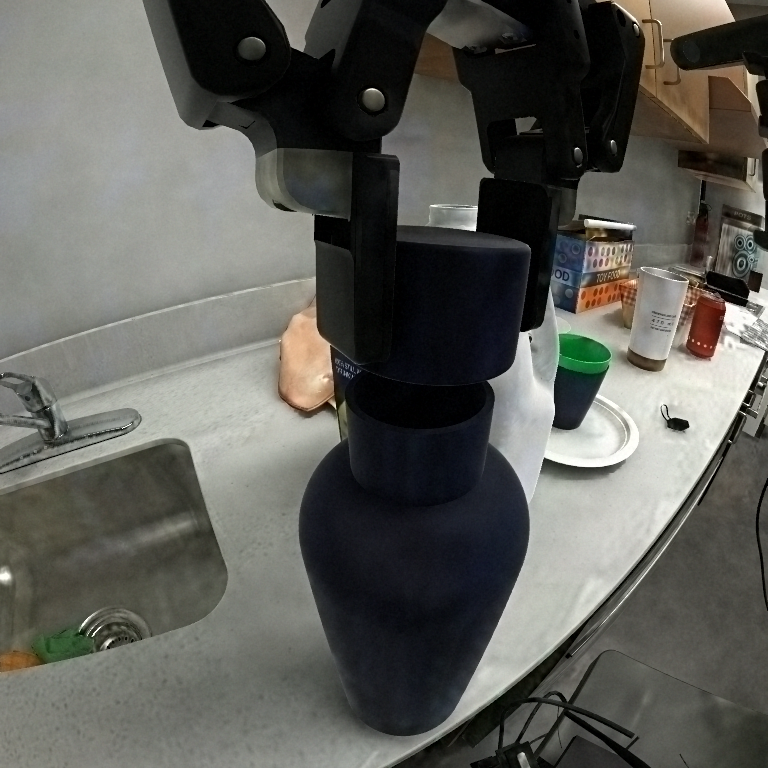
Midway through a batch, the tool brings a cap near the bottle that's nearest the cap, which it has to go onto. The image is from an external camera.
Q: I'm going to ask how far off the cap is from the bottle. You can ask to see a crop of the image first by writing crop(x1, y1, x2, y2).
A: crop(320, 140, 640, 460)
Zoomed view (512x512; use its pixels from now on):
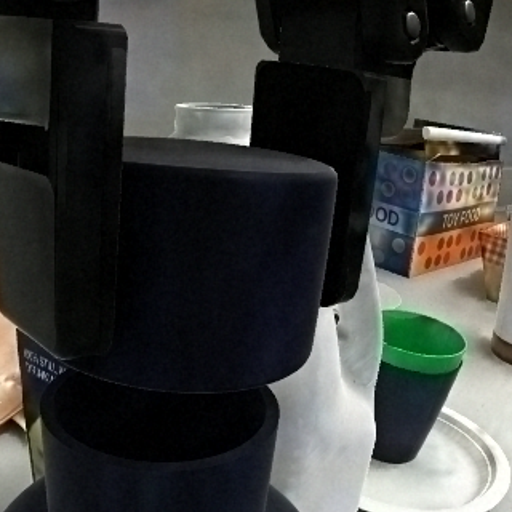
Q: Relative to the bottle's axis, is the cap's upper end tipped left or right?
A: Right
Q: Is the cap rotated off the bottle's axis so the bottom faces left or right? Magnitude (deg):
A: Left, 3°
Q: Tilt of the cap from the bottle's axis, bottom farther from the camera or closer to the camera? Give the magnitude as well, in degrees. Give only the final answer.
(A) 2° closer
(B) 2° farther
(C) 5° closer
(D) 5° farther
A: A
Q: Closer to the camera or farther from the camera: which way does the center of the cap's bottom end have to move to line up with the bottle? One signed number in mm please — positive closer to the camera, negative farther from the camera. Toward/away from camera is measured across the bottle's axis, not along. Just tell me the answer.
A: 5.1
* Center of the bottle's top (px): [159, 400]
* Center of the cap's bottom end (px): [172, 331]
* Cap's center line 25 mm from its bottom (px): [185, 166]
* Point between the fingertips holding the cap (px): [189, 318]
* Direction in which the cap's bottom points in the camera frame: [-0.03, 0.89, 0.46]
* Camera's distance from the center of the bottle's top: 9.6 cm
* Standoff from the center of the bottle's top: 9.2 mm
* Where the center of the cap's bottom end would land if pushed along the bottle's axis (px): [170, 384]
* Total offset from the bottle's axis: 5.4 mm
